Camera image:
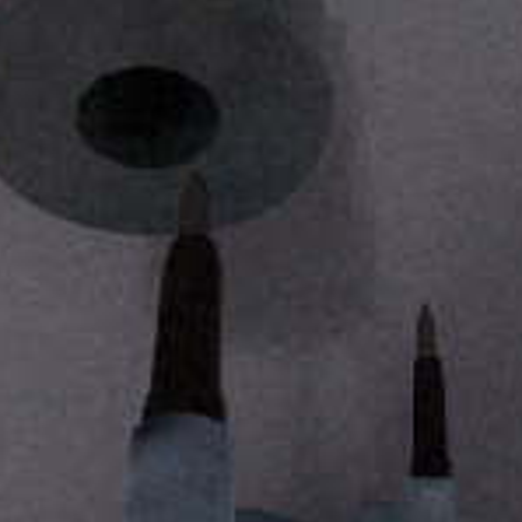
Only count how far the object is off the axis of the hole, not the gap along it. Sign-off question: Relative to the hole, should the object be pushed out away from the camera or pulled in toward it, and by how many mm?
In toward the camera, 1.9 mm

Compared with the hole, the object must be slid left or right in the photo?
Left

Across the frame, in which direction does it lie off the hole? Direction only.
right

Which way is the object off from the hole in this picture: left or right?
right
